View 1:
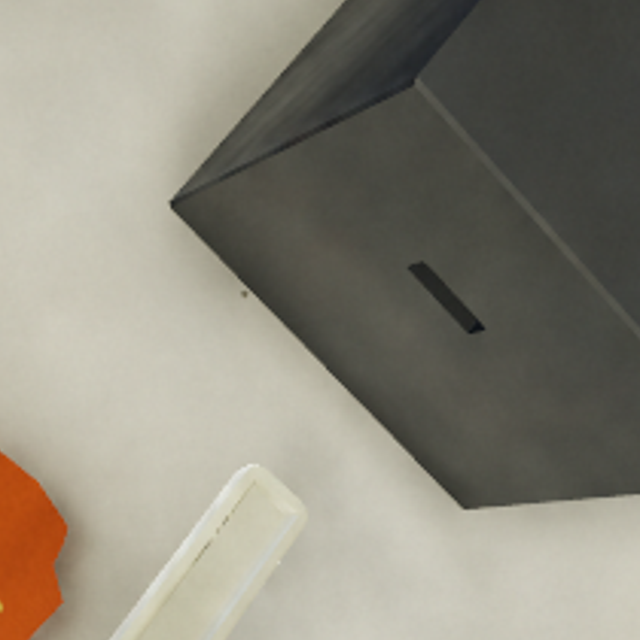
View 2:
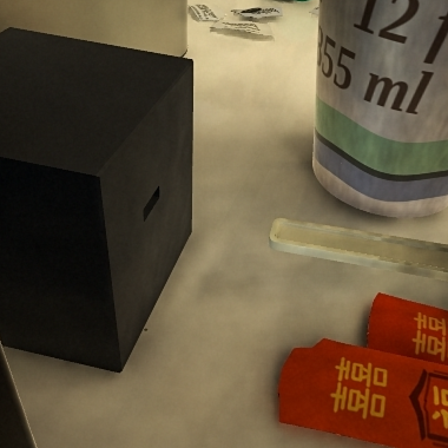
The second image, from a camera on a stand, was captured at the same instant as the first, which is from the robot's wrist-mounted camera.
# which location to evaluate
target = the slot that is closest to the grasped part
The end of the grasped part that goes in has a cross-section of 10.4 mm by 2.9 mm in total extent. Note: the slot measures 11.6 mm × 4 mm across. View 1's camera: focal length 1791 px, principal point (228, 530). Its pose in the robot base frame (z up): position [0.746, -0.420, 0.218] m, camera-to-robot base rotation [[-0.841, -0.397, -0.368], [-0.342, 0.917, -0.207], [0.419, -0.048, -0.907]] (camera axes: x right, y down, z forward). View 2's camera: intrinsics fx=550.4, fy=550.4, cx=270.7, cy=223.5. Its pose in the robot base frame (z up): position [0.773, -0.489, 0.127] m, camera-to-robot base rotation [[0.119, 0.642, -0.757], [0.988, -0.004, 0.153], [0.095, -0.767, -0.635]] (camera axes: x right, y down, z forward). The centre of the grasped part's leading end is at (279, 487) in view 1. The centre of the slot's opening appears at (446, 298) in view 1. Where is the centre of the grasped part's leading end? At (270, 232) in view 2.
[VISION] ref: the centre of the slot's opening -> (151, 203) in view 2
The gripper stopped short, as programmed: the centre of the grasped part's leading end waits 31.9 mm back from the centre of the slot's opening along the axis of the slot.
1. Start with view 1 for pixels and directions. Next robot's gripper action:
Move the grasped part 1.7 mm right. Then guide it straight in.
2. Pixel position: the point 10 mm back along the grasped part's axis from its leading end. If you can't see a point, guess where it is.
(229, 555)
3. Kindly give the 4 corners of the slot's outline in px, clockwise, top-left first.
(405, 266), (423, 260), (487, 329), (468, 334)
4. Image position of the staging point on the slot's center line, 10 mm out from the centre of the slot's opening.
(399, 358)
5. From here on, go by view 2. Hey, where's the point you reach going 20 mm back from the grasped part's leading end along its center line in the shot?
(350, 246)
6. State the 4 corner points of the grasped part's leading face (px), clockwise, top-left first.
(274, 216), (273, 225), (267, 249), (268, 240)
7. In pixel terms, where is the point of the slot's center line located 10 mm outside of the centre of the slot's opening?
(189, 210)
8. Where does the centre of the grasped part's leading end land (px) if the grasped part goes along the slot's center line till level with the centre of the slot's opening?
(149, 207)
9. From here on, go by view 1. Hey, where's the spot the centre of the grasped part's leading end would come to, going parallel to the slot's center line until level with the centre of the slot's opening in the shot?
(436, 288)
